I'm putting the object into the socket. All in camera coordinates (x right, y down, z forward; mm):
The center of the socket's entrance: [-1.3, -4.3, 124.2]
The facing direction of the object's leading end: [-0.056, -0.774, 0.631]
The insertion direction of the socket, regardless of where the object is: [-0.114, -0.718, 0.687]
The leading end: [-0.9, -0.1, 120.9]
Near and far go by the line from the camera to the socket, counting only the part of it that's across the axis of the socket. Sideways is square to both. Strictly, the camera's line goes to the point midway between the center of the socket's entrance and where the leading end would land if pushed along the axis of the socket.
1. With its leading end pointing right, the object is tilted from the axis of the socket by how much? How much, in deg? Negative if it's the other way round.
4
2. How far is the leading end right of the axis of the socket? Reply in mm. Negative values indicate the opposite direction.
-0.3
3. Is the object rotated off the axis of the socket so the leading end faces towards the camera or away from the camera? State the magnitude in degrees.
4° towards
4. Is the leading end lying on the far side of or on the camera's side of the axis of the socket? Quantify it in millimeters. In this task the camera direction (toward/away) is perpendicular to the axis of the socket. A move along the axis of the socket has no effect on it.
0.5 mm to the far side
